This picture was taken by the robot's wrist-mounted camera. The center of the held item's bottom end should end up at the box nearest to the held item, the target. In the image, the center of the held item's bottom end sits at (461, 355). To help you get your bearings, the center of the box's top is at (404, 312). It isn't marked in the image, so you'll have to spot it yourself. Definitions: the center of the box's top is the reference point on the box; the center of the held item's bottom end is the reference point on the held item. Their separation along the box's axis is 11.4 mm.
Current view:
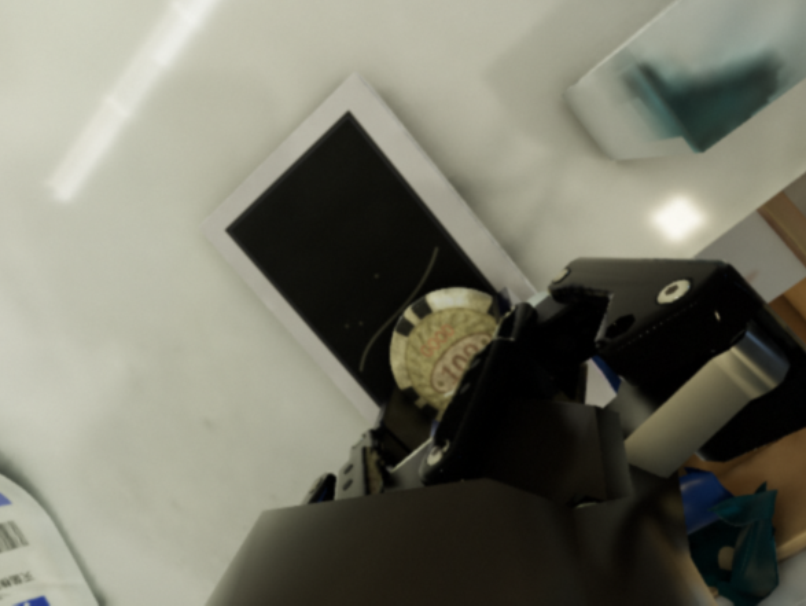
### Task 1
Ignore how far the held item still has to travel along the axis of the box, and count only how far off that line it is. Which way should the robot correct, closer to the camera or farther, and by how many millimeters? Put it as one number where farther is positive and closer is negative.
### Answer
-8.7 mm

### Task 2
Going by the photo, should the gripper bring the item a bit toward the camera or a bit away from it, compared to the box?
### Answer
A bit toward the camera, 8.7 mm.
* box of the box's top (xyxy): [195, 68, 623, 510]
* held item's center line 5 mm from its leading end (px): (461, 360)
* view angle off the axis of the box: 20°
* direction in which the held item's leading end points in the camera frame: [0.10, -0.25, 0.96]
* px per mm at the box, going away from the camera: 2.2
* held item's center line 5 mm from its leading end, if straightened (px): (461, 360)
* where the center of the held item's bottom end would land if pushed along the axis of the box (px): (461, 344)
